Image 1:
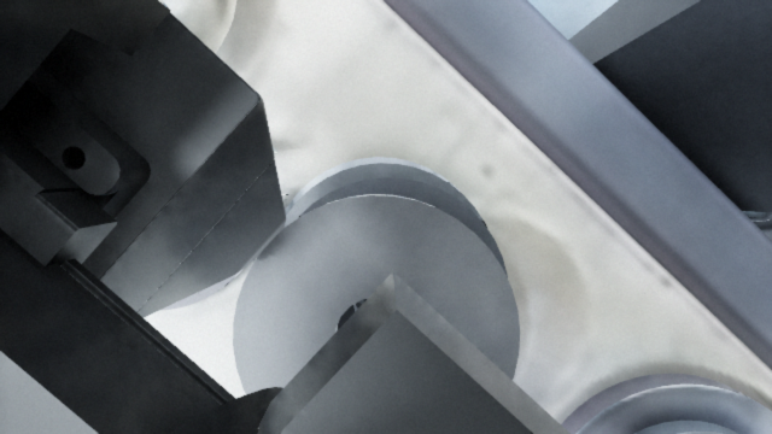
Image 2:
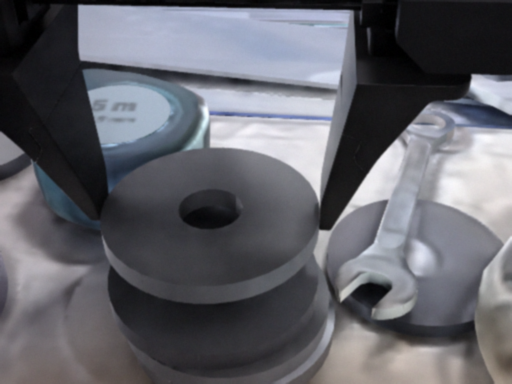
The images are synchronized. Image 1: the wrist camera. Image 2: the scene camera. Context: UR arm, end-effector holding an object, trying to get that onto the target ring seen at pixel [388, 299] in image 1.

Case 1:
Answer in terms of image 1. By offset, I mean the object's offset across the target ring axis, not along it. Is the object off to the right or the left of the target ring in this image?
The left
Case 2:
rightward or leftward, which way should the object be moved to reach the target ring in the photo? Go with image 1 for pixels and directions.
rightward
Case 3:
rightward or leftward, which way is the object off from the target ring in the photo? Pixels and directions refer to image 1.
leftward
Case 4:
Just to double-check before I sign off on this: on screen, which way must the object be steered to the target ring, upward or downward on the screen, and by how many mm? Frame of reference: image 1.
Upward, 4.8 mm
